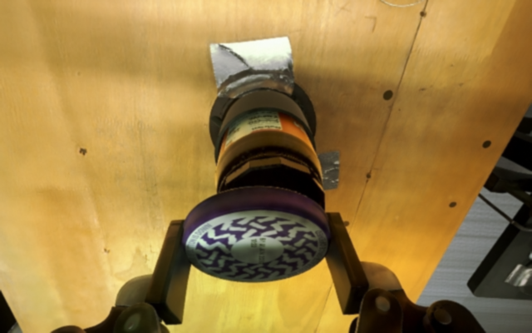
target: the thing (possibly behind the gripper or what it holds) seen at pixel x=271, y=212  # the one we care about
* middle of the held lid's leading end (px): x=257, y=233
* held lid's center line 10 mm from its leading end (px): x=257, y=253
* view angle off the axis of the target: 38°
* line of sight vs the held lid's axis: 58°
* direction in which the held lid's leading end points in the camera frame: [-0.04, -0.69, 0.72]
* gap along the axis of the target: 21 mm
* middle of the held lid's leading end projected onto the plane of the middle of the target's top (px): x=256, y=206
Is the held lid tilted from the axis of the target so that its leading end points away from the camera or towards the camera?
towards
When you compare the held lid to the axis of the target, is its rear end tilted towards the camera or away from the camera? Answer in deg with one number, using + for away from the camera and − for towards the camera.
16
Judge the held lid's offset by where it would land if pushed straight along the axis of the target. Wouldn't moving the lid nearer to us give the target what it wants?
No
